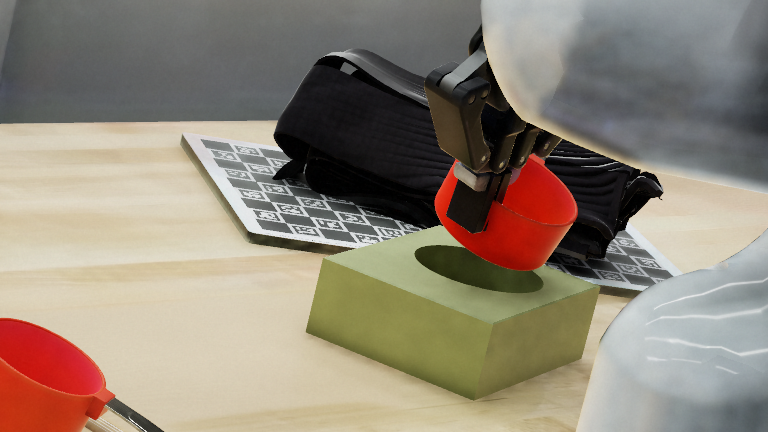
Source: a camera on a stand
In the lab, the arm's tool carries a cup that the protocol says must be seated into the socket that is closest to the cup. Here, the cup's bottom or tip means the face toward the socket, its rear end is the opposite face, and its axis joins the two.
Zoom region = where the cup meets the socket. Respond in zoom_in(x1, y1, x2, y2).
zoom_in(390, 120, 620, 350)
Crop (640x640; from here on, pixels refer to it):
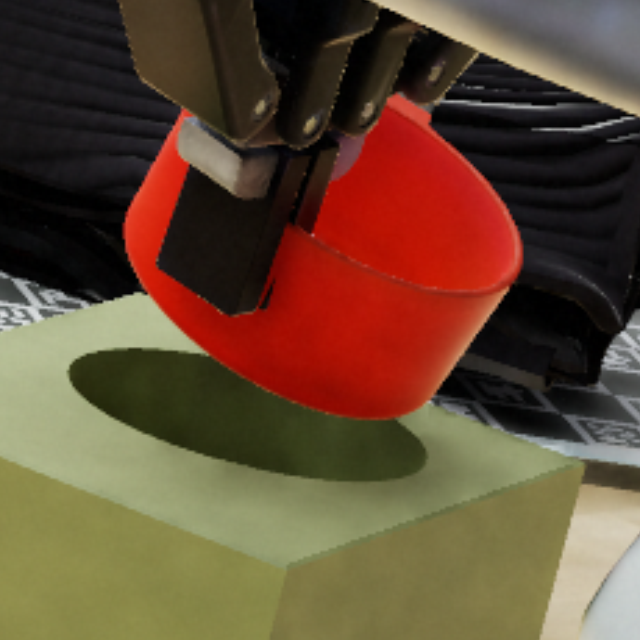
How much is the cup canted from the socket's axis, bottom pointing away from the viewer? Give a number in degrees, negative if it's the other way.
12
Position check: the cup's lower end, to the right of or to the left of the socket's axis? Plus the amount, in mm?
right, 0.4 mm
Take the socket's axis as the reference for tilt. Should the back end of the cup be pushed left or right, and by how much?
Left, 16°
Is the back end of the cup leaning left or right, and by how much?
Right, 16°
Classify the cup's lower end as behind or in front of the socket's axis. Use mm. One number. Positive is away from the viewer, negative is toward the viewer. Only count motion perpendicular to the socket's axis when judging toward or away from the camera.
8.3
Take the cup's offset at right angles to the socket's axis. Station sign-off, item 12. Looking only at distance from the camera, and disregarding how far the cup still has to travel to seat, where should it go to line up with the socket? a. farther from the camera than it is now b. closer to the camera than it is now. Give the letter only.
b
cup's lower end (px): [275, 310]
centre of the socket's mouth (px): [247, 413]
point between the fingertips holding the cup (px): [219, 287]
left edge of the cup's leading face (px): [122, 227]
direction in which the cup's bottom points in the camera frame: [-0.46, 0.76, 0.46]
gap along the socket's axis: 19.7 mm
